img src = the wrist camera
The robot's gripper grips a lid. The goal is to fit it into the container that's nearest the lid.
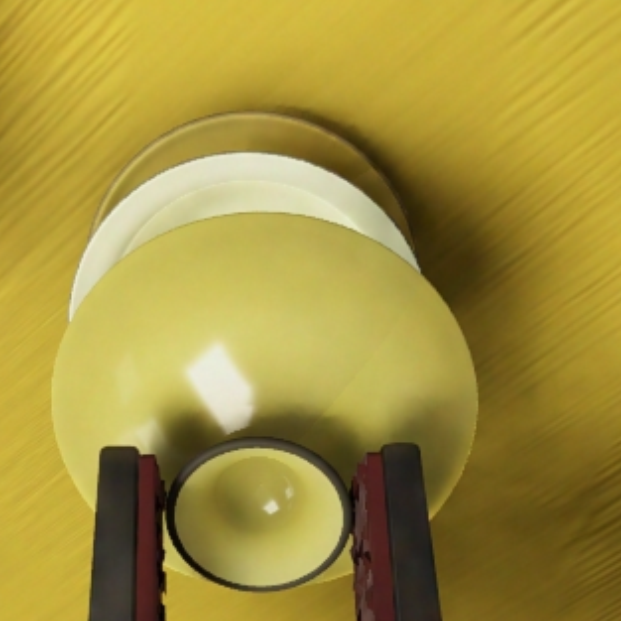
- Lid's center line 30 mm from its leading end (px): (258, 516)
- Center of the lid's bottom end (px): (262, 419)
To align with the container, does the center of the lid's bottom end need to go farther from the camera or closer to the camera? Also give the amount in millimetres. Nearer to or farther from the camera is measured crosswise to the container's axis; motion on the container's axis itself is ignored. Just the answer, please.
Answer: Farther, 9.7 mm
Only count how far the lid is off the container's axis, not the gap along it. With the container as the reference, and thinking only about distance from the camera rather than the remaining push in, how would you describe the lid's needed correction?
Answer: Further from the camera
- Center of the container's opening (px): (248, 339)
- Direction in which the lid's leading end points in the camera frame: [0.03, -0.51, 0.86]
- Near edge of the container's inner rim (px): (265, 159)
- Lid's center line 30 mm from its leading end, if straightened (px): (257, 506)
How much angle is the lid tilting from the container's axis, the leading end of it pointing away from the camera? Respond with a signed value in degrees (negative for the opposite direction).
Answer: -3.3
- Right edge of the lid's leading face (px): (471, 438)
